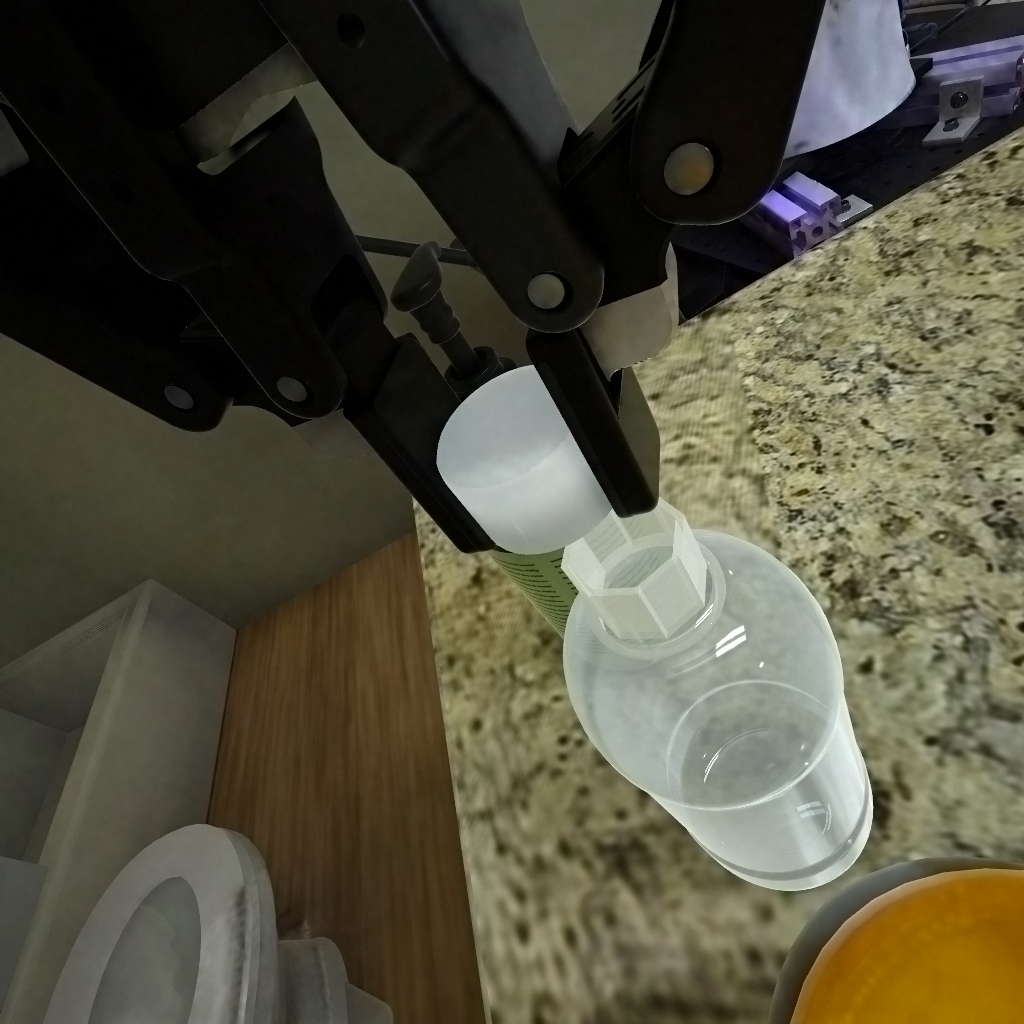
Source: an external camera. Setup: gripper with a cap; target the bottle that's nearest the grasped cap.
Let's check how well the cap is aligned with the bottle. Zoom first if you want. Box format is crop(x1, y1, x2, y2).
crop(410, 300, 780, 670)
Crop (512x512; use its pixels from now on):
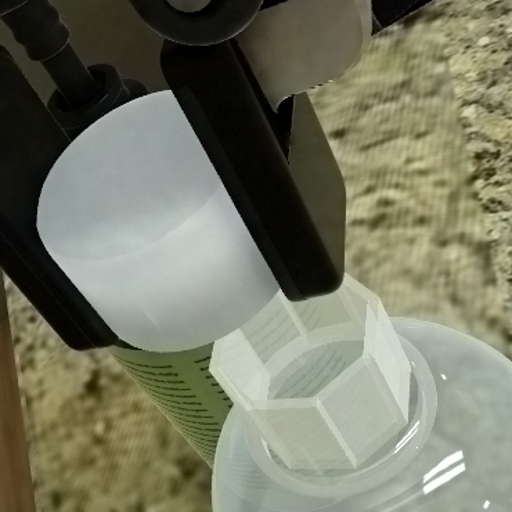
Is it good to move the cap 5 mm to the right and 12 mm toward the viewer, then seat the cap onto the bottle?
Yes. It's already straight, so go ahead.
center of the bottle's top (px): x=291, y=334
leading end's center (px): x=196, y=262
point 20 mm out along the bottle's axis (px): x=231, y=235
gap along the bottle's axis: 9 mm
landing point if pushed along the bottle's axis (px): x=221, y=300
